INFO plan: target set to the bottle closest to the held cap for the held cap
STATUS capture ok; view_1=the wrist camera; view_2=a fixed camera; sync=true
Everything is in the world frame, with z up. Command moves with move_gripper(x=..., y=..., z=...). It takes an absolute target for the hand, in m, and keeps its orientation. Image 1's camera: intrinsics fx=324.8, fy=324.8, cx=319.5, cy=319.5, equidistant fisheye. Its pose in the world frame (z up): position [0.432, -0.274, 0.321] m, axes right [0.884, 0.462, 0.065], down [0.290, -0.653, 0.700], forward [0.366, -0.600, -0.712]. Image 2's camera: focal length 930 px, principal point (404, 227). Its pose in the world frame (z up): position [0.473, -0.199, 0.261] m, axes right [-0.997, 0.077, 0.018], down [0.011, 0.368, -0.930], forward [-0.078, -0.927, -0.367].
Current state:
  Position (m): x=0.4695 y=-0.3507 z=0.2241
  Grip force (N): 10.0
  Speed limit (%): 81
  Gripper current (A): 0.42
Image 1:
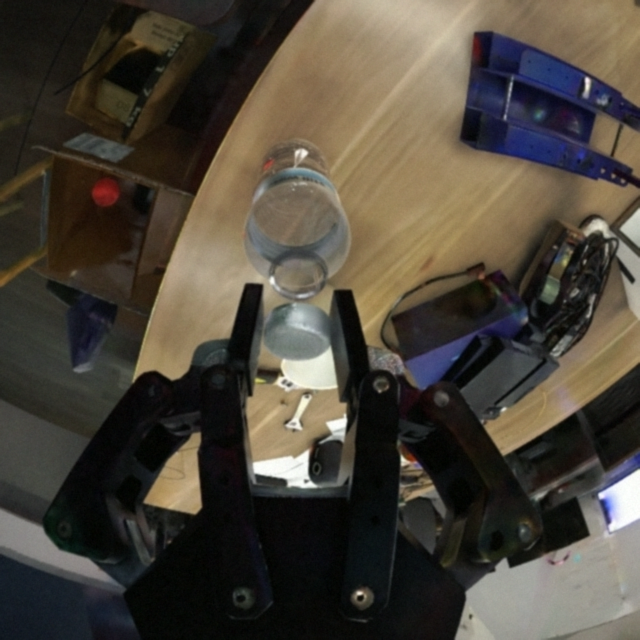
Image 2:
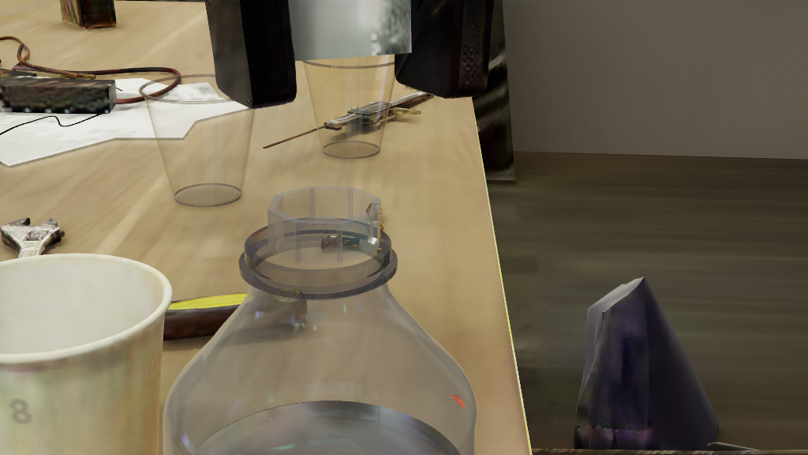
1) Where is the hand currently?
x=0.4695 y=-0.3507 z=0.2241
